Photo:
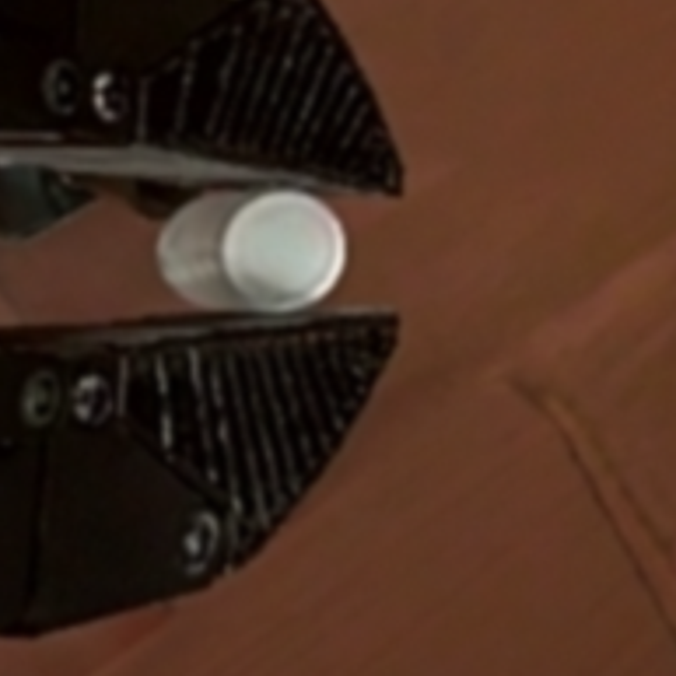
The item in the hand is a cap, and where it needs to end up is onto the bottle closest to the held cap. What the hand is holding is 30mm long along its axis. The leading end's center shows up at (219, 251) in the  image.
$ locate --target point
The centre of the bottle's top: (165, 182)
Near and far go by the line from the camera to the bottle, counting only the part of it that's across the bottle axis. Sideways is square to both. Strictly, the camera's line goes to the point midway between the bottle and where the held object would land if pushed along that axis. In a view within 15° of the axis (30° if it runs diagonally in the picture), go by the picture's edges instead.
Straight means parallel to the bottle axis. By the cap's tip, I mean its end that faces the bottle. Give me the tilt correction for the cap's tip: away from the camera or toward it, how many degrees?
Toward the camera, 16°
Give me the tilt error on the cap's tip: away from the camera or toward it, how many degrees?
Away from the camera, 16°
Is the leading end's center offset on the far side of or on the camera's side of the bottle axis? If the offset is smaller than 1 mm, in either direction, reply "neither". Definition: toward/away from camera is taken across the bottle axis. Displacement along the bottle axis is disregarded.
far side
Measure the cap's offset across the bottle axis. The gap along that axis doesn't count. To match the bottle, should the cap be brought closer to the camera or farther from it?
Closer
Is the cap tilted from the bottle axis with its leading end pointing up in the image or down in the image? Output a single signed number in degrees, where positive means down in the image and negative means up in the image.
7
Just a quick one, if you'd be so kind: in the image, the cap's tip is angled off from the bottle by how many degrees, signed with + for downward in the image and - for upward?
+7°
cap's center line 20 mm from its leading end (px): (260, 250)
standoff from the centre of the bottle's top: 15.8 mm
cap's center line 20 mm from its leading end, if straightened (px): (288, 285)
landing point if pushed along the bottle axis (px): (171, 227)
